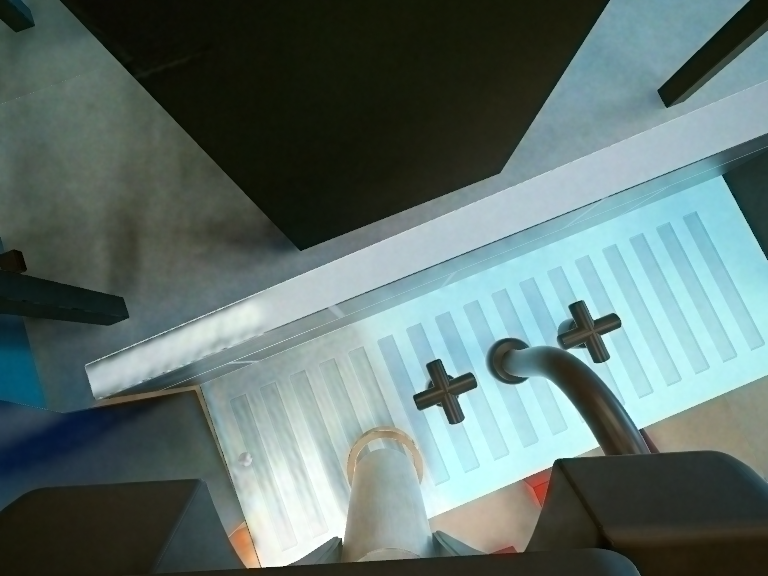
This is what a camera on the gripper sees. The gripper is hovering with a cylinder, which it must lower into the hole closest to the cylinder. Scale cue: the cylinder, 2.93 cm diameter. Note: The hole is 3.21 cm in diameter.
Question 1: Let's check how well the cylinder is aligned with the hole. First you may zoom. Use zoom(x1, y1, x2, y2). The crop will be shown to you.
zoom(310, 346, 540, 576)
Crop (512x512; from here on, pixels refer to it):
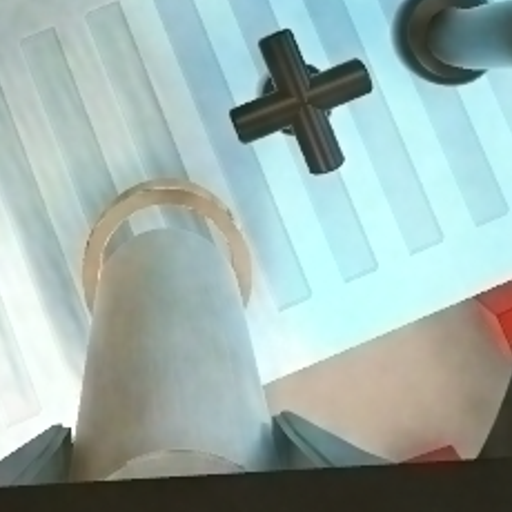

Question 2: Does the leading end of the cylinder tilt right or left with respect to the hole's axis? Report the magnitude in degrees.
Left, 1 degree

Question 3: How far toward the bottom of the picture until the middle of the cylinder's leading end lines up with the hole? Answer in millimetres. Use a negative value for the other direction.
4

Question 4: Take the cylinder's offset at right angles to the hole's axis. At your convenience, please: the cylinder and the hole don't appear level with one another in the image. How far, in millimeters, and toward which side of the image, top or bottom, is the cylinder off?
Toward the top, 4 mm

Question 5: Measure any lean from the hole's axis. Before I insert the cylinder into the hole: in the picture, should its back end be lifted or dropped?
Lifted
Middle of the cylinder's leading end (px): (167,300)
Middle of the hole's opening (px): (167,275)
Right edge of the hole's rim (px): (236,275)
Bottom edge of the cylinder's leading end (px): (167,373)
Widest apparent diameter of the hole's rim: 143 px
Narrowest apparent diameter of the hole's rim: 136 px
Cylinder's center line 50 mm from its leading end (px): (172,419)
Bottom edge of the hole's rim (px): (167,348)
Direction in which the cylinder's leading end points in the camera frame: [-0.01, 0.05, 1.00]
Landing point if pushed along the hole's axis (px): (166,259)
